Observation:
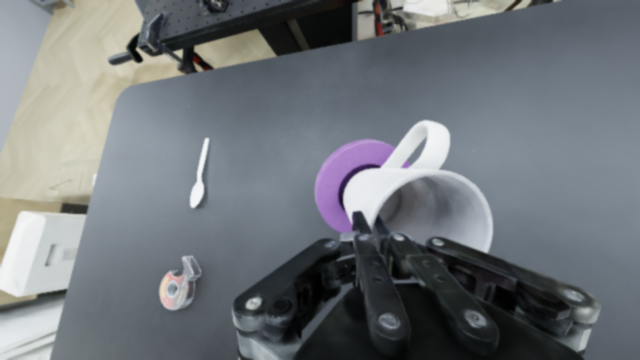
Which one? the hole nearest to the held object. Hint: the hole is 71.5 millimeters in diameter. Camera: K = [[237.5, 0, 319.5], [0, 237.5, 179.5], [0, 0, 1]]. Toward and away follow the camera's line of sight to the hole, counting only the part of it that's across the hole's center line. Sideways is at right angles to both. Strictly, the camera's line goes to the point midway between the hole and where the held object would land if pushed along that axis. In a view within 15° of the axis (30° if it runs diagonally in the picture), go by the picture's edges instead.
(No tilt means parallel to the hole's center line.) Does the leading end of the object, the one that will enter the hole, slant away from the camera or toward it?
away
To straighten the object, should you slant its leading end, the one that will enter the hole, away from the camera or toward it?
toward
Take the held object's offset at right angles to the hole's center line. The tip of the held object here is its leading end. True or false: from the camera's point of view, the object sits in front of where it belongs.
False
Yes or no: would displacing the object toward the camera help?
Yes
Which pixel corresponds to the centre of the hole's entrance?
(366, 192)
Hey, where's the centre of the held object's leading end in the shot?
(372, 197)
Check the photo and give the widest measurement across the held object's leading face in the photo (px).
59 px
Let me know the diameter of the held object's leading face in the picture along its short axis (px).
56 px
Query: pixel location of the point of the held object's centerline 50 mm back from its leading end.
(387, 207)
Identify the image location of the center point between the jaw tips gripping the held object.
(363, 225)
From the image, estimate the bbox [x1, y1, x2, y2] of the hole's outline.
[338, 164, 394, 218]
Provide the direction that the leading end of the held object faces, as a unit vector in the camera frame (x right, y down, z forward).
[-0.08, -0.12, 0.99]
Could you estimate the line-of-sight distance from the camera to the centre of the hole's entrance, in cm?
29.5 cm
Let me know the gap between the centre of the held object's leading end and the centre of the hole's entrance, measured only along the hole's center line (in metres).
0.012 m
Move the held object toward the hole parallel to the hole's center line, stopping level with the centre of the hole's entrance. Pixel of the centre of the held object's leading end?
(368, 193)
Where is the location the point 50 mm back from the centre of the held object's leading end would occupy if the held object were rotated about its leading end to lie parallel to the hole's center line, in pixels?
(391, 218)
